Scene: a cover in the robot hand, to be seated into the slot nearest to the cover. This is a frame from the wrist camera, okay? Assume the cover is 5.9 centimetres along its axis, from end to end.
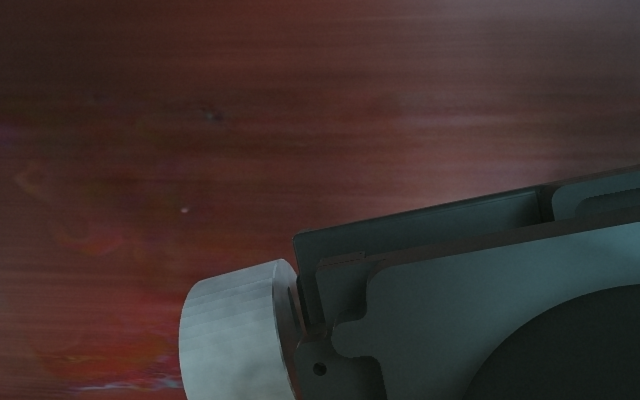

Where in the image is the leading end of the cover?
(302, 316)
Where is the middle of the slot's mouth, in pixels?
(299, 332)
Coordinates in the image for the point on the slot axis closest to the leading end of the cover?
(306, 330)
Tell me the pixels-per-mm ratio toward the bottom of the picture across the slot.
2.5
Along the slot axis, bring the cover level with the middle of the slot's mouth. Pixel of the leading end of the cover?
(296, 317)
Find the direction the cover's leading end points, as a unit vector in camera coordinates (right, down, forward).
[-0.98, 0.22, -0.04]
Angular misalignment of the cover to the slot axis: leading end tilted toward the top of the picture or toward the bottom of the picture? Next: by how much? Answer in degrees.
up, 0.8°
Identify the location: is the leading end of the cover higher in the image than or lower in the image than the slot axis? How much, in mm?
higher, 6.0 mm
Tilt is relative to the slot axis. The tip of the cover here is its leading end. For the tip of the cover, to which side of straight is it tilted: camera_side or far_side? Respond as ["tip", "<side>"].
["tip", "camera_side"]
